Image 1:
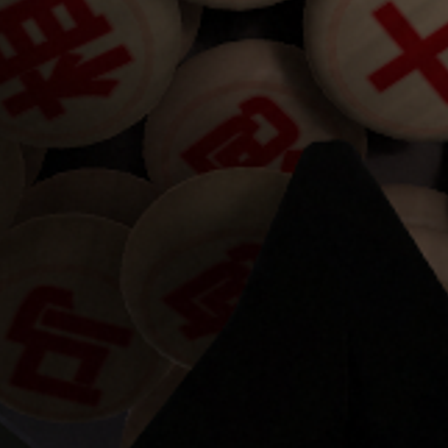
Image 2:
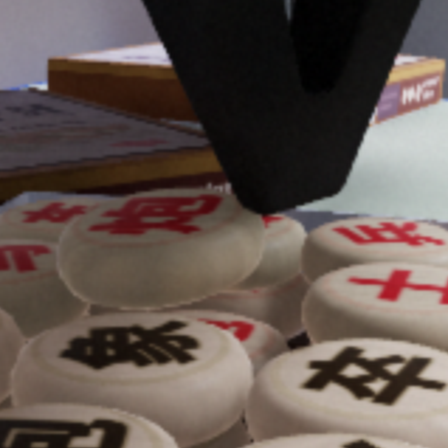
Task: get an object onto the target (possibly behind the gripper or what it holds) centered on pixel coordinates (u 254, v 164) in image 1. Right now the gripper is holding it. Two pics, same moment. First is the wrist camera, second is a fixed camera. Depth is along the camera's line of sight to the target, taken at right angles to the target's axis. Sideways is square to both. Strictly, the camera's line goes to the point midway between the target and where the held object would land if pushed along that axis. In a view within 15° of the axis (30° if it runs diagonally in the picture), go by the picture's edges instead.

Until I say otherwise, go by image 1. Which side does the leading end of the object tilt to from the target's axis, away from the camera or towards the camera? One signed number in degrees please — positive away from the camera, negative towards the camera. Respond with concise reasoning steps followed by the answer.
If it were straight, the object would be seen about 39° from end-on
It's seen about 47° from end-on
Its tail end leans 47 - 39 = 8° away from the camera, so its leading end points towards the camera
Answer: -8
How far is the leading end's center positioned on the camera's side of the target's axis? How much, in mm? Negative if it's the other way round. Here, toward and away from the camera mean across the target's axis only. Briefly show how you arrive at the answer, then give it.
Image 1: leading end at [247, 245], target at [254, 164]
Image 2: leading end at [164, 275], target at [193, 335]
Let g be the gap along the axis, d the offset away from image 1's camera, and s the offset to the right in image 1
s ≈ -0.2 mm
In image 1 it looks 8.5 mm out along the axis: 0.58 g + 0.81 d = 8.5
In image 2 it looks 7.7 mm out along the axis: 0.94 g - 0.17 d - 0.29 s = 7.7
Solving: g = 8.9 mm, d = 4.1 mm
Answer: -4.1
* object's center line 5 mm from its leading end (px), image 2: [159, 237]
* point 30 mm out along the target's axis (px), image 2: [198, 105]
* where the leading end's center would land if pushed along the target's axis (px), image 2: [165, 341]
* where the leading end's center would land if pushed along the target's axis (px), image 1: [250, 194]
